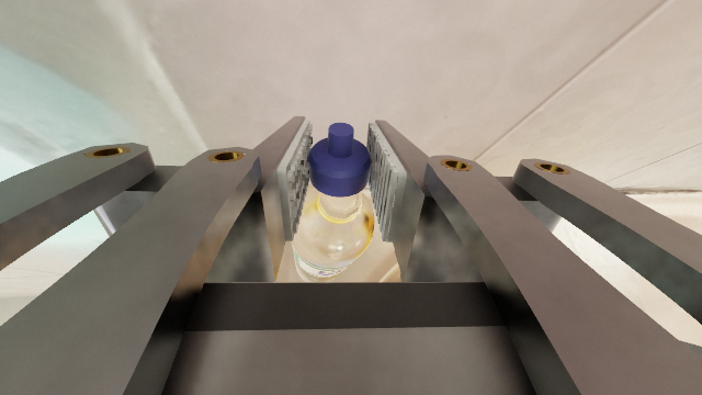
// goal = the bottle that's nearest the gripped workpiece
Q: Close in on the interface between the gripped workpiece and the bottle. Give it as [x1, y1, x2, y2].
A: [250, 100, 400, 250]
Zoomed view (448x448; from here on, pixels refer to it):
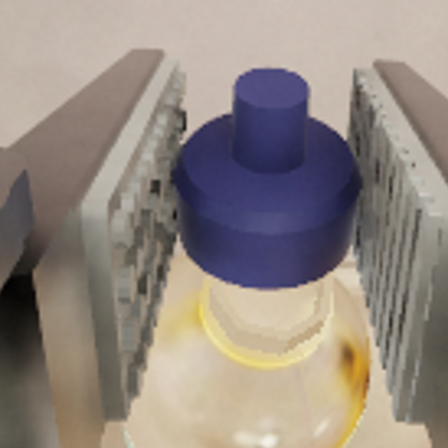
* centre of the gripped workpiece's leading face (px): [266, 225]
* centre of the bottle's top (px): [274, 281]
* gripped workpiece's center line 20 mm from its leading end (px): [271, 102]
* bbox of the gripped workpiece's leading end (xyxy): [177, 169, 353, 290]
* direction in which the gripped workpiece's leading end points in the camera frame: [-0.06, 0.67, 0.74]
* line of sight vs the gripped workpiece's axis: 47 deg
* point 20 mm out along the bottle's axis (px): [297, 214]
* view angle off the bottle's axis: 27 deg
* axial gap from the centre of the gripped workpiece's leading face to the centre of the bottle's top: 11.5 mm
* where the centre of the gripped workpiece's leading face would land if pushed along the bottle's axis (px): [256, 262]
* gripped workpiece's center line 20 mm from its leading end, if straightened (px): [289, 138]

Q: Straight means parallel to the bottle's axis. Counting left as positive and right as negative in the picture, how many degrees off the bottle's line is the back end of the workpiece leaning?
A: 10°

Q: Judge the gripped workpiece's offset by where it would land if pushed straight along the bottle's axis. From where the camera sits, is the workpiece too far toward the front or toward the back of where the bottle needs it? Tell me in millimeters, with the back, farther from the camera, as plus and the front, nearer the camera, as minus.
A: +2.3 mm

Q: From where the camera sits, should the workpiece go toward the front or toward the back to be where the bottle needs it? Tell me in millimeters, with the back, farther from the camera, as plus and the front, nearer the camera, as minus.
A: -2.3 mm

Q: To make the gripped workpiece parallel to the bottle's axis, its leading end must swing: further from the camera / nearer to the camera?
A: further

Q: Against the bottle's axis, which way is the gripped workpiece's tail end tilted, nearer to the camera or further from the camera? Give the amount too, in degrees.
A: further, 15 deg
